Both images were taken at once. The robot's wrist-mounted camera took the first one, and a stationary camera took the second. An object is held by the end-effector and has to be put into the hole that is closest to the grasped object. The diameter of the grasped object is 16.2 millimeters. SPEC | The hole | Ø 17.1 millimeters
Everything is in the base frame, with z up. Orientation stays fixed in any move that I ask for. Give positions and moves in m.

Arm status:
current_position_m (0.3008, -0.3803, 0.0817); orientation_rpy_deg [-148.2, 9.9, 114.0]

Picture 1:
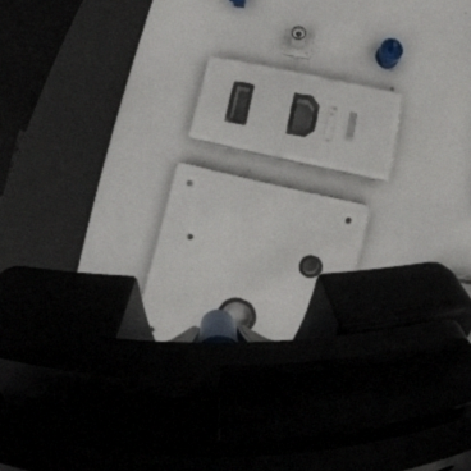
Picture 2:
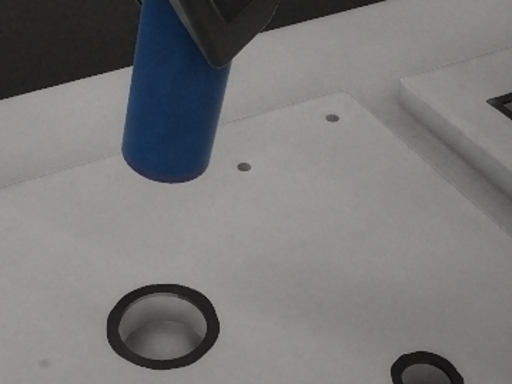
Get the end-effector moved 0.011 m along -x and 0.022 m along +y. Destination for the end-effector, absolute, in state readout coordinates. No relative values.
(0.2898, -0.3583, 0.0817)
